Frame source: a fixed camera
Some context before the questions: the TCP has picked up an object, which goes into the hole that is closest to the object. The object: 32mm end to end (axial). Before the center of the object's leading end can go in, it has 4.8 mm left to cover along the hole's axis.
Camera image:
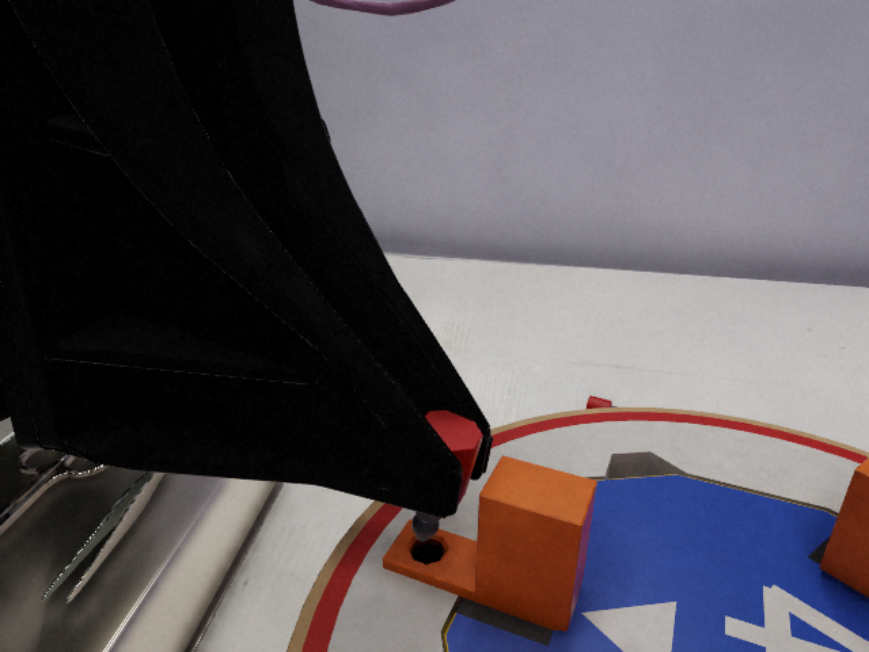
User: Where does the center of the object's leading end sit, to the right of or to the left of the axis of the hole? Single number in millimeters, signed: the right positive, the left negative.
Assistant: -1
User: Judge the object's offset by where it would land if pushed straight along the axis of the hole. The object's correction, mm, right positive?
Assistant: 1 mm
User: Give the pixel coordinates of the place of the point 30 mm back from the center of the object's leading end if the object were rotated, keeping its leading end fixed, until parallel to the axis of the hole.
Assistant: (421, 424)
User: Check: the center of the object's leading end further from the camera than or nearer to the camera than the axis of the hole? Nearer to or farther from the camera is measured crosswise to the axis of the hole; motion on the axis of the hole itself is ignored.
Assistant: nearer
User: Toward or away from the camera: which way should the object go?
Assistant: Away from the camera
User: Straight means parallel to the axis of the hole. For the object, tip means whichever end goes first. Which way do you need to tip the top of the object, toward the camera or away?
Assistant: away
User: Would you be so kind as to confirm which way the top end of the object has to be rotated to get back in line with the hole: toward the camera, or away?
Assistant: Away
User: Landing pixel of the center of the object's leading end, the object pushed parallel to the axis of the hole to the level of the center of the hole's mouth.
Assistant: (421, 553)
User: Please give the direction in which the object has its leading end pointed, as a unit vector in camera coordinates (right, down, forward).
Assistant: [-0.19, 0.85, 0.50]
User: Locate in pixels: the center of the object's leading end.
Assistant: (421, 537)
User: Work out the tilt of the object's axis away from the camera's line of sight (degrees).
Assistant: 42°
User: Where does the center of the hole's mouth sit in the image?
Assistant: (427, 548)
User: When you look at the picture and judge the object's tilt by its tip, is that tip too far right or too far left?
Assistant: The tip is too far left.
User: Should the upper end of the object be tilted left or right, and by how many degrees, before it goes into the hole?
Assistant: Left, 11 degrees
